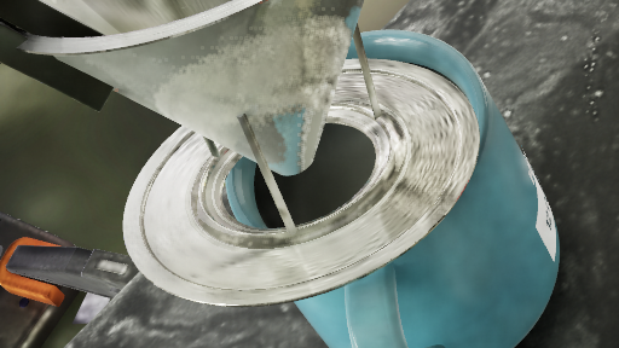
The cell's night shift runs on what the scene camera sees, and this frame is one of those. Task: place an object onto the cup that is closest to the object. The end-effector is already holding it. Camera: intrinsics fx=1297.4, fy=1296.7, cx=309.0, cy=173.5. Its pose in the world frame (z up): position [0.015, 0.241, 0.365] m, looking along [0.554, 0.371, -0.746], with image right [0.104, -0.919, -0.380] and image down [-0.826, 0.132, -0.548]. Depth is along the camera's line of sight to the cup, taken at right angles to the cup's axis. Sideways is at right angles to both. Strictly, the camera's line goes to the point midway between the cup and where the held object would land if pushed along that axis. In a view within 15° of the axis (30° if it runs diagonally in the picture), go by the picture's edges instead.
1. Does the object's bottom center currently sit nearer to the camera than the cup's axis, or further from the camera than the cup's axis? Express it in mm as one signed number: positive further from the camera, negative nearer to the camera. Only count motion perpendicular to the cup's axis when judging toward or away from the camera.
-19.1
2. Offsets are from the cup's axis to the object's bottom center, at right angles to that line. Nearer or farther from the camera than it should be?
nearer
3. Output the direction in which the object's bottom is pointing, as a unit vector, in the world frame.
[-0.27, 0.05, -0.96]
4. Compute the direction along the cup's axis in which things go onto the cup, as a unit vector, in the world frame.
[0.00, 0.00, -1.00]
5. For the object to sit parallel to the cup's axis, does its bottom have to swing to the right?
yes
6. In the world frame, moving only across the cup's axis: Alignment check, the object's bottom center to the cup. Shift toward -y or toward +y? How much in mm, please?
5.0 mm -y
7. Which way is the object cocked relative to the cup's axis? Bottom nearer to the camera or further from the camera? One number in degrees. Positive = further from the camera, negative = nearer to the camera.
-12
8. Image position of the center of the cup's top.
(351, 137)
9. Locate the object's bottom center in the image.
(298, 175)
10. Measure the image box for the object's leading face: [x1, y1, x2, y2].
[126, 64, 479, 310]
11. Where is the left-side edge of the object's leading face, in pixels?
(129, 254)
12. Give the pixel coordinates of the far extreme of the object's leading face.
(241, 94)
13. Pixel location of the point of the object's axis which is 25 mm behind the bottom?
(269, 102)
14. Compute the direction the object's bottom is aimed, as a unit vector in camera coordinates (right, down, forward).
[0.29, 0.75, 0.59]
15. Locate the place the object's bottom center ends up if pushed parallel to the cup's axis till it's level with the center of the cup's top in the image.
(326, 214)
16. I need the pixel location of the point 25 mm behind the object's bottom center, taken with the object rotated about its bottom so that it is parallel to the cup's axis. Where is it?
(260, 121)
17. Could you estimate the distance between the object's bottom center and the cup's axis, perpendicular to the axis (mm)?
26.1
